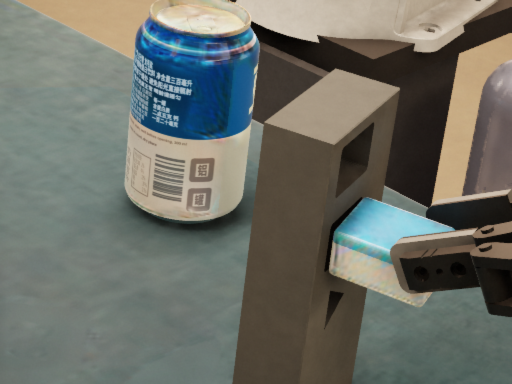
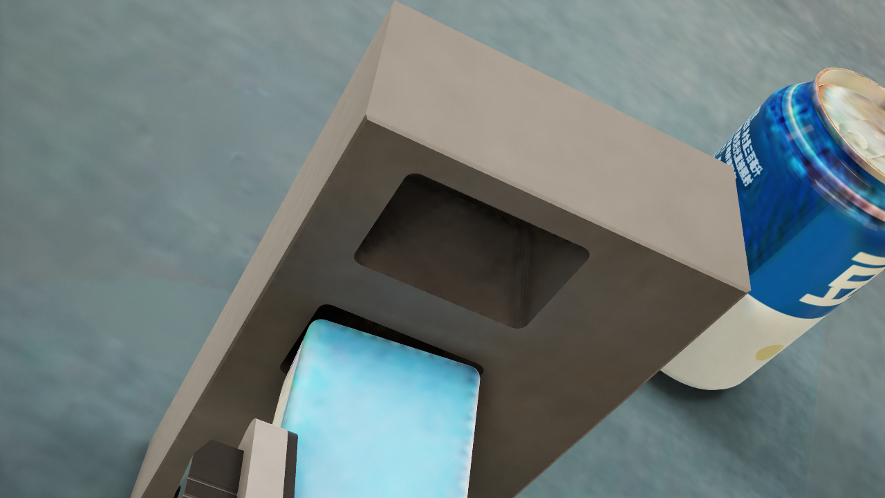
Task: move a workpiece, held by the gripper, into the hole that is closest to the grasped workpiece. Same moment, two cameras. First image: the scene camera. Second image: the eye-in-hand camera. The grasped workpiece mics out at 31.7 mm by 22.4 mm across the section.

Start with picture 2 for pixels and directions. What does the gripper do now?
Turn the workpiece 6 degrees clockwise, as seen from its tail end. Then slide it straight in.
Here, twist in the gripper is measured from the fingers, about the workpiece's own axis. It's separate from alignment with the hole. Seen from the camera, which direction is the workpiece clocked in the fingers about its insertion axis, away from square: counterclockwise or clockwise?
counterclockwise
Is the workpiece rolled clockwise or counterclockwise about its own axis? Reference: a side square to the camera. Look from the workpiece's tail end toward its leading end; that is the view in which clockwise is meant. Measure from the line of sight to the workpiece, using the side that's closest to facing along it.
Clockwise
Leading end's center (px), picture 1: (345, 233)
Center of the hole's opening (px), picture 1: (343, 234)
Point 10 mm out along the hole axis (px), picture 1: (365, 241)
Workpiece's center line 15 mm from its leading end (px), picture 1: (378, 246)
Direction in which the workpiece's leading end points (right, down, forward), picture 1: [-0.88, -0.32, 0.35]
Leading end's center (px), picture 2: (381, 372)
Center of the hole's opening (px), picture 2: (380, 369)
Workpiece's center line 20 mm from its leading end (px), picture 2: (362, 468)
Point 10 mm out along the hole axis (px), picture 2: (372, 414)
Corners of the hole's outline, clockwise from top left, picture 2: (322, 301), (487, 367), (431, 429), (276, 370)
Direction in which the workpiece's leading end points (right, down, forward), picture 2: [0.11, -0.73, 0.68]
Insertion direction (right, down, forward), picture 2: [0.10, -0.71, 0.70]
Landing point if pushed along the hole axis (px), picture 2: (381, 368)
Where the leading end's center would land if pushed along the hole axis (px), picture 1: (343, 233)
